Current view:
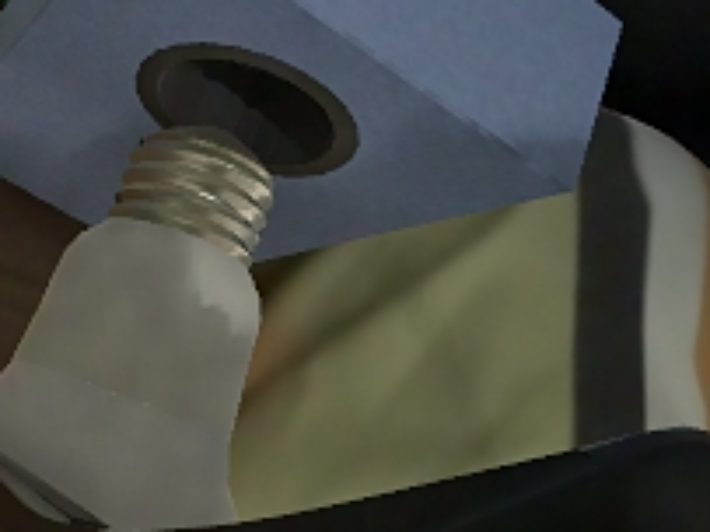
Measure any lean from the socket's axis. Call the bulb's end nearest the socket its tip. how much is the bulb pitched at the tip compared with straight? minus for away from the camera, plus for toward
+6°
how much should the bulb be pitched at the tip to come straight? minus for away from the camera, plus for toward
-6°
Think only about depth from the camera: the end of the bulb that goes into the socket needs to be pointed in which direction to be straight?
Away from the camera
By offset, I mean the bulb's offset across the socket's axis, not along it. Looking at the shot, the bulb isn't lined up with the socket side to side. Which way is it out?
Left
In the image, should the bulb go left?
No
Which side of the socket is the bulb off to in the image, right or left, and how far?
Left, 2.8 mm
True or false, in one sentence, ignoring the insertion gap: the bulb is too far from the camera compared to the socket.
True, it is too far from the camera.
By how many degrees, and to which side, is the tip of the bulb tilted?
2° to the left
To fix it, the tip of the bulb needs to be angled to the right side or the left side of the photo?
It needs to be angled to the right side.
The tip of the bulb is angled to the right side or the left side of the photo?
It is angled to the left side.
